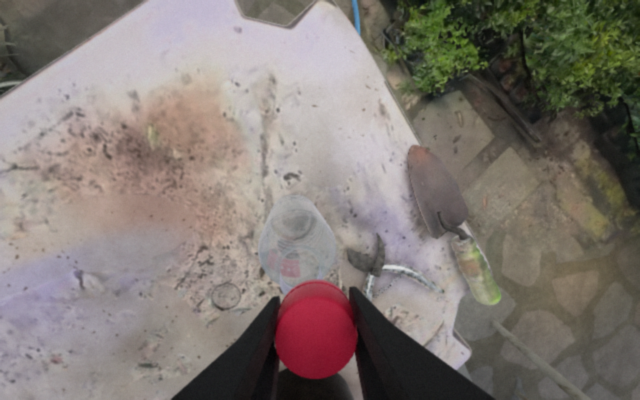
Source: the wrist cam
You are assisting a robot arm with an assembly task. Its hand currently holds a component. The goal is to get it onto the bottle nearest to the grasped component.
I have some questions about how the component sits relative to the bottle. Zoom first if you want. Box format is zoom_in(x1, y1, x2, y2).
zoom_in(260, 230, 410, 380)
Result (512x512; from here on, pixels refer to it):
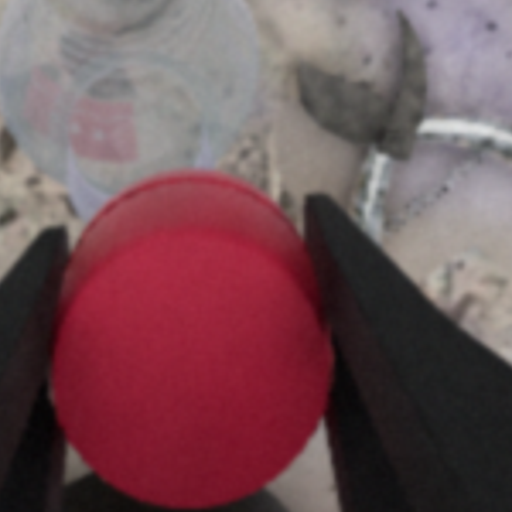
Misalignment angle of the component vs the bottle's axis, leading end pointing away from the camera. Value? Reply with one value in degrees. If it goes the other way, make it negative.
7.1
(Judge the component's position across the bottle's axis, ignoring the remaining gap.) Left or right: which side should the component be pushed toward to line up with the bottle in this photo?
left
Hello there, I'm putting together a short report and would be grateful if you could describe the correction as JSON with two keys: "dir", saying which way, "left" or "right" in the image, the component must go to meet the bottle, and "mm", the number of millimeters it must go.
{"dir": "left", "mm": 4}
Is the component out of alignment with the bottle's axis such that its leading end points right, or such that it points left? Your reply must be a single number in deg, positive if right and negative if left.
5.5
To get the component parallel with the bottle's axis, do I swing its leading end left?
yes
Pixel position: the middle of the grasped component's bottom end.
x=190, y=290
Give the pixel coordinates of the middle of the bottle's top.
x=141, y=174
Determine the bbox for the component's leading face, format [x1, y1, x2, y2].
[66, 167, 313, 412]
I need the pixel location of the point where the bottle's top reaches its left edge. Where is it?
x=66, y=188
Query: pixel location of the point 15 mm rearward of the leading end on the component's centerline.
x=190, y=358
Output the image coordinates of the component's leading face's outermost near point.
x=173, y=168
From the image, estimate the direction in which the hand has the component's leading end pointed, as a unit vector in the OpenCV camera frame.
[-0.02, -0.02, 1.00]
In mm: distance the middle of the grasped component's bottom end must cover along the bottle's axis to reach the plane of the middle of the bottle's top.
34 mm
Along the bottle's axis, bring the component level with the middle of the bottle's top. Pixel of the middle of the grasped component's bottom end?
x=167, y=169
